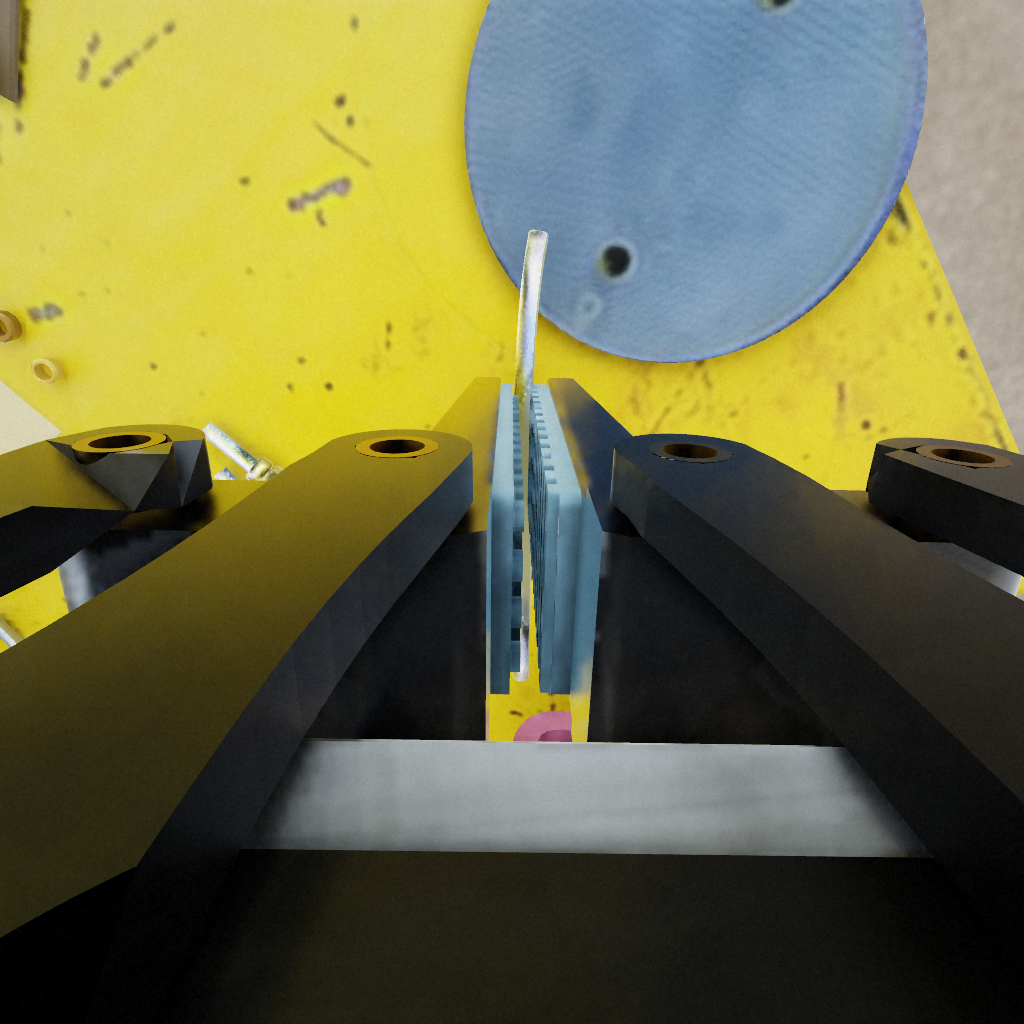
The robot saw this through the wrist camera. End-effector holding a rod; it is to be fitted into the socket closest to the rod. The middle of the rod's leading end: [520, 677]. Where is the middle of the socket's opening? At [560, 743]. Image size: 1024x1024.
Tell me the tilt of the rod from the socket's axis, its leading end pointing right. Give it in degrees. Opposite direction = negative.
1
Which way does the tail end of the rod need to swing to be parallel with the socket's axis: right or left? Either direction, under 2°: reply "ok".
ok
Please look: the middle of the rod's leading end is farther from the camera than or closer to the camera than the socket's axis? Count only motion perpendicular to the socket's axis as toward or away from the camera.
Farther
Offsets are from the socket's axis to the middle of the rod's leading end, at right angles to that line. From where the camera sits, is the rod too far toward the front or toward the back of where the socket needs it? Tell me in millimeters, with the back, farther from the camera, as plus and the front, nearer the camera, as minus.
+3.7 mm
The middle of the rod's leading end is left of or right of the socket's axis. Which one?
Left
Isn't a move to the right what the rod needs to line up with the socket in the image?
Yes
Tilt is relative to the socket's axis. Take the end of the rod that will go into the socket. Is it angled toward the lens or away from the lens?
Toward the lens
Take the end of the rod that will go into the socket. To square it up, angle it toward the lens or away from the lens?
Away from the lens
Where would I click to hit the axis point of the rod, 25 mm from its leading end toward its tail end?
[524, 559]
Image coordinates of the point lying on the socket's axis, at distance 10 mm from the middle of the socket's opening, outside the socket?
[564, 704]
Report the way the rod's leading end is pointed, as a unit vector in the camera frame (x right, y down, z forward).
[-0.03, 0.97, 0.26]
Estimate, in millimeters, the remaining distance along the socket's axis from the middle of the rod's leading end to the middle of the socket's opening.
12.6 mm
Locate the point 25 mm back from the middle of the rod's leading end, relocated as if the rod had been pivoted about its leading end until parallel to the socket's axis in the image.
[525, 568]
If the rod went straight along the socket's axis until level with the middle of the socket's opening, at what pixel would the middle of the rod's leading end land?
[517, 726]
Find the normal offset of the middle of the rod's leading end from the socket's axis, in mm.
9.8
